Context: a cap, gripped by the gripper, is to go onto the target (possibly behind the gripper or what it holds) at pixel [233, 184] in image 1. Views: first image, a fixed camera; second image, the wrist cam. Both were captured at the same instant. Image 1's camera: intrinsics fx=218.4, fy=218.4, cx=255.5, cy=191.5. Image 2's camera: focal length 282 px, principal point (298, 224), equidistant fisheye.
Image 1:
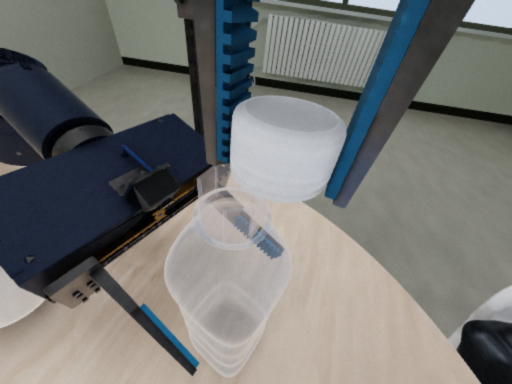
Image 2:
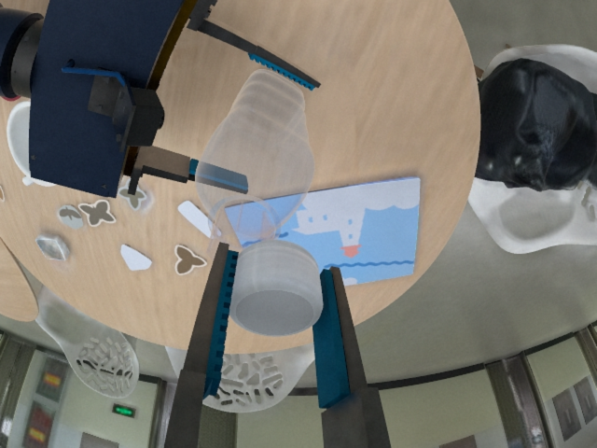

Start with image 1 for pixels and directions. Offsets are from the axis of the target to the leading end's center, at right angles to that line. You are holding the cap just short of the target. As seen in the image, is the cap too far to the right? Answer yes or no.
Yes
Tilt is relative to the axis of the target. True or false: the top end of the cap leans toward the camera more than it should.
False
